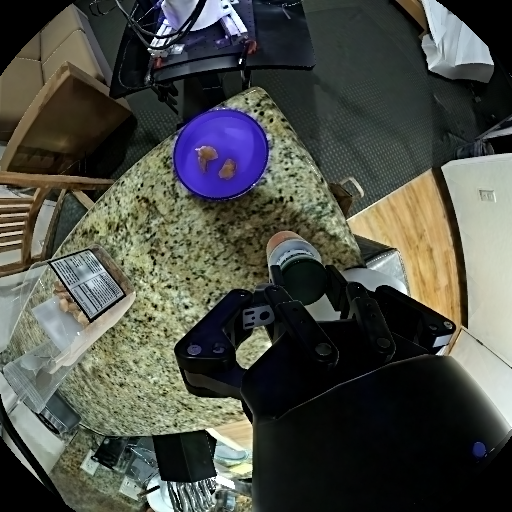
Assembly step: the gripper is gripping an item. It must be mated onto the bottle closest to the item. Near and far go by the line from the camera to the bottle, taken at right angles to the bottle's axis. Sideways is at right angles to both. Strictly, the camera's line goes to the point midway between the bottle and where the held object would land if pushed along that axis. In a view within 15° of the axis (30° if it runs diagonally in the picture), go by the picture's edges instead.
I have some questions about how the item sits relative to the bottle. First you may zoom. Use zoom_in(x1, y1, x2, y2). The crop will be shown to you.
zoom_in(260, 230, 360, 330)
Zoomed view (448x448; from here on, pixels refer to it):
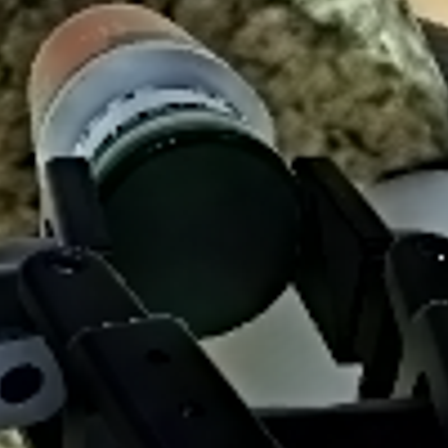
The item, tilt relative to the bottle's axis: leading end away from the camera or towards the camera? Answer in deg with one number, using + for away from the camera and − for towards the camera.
-4.3
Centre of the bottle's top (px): [179, 201]
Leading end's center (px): [183, 211]
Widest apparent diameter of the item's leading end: 219 px
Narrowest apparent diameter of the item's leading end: 196 px
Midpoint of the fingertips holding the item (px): [184, 202]
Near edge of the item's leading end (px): [132, 120]
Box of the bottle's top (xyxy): [78, 103, 276, 293]
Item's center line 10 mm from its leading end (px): [194, 234]
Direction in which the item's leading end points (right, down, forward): [0.01, -0.30, 0.95]
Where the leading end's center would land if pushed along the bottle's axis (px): [177, 200]
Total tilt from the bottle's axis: 4.6°
